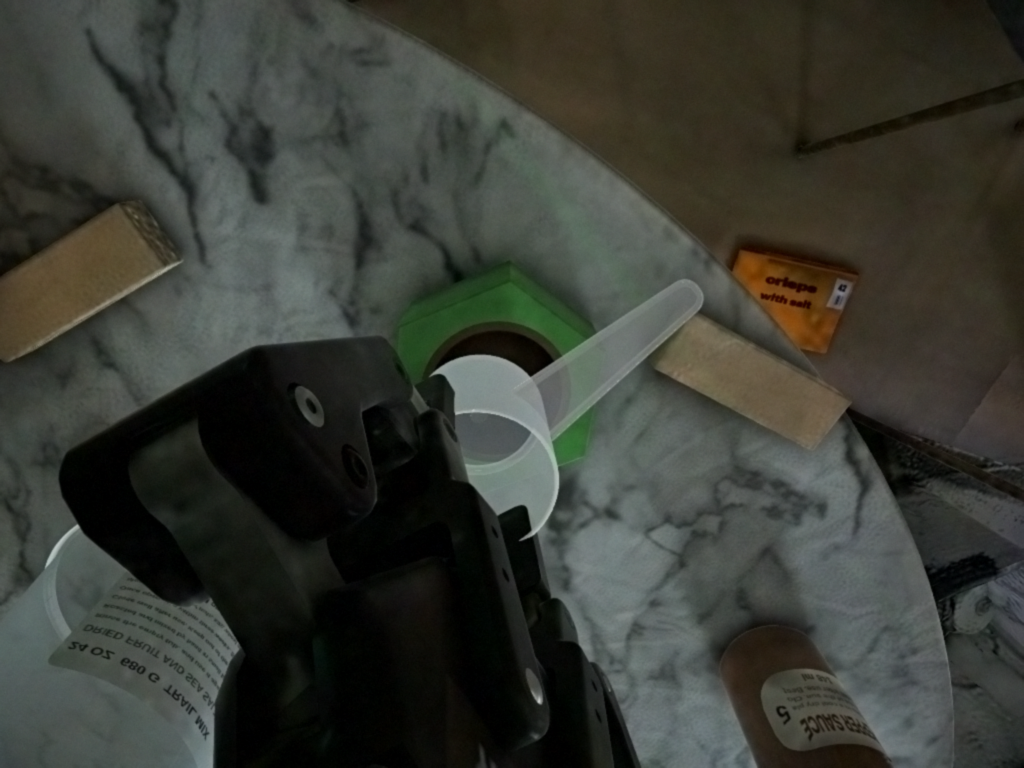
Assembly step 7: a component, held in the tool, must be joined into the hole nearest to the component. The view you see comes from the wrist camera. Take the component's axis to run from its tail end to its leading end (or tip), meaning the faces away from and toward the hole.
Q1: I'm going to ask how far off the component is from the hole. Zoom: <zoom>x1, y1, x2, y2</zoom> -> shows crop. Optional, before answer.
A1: <zoom>350, 230, 630, 510</zoom>
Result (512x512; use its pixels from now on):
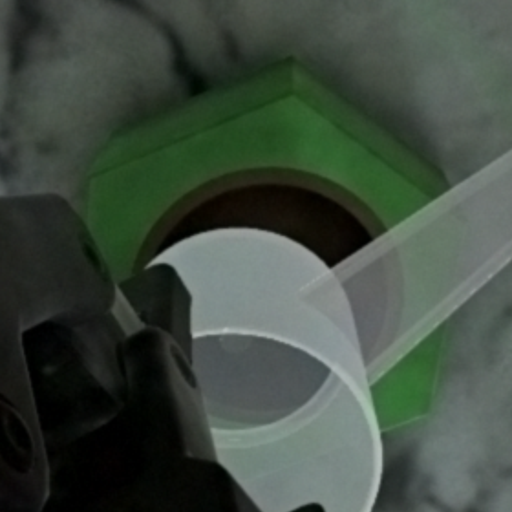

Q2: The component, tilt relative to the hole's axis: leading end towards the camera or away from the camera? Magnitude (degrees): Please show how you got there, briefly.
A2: If it were straight, the component would be seen about 25° from end-on
It's seen about 25° from end-on
Its tail end leans 25 - 25 = 0°
Answer: 0 deg

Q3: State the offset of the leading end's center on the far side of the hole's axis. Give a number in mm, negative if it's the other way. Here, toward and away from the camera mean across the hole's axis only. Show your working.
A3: Leading end at [235, 337], hole at [266, 301]
Gap along the axis ≈ 3.3 mm
Pushed straight in, it lands at [236, 329]
Its miss has a component of 29.5 px away from the camera
Scale that way ≈ 4.81 px/mm
Offset = 29.5 / 4.81 = 6.1 mm
Answer: +6.1
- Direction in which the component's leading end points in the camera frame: [-0.03, -0.37, 0.93]
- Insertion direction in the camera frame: [-0.02, -0.37, 0.93]
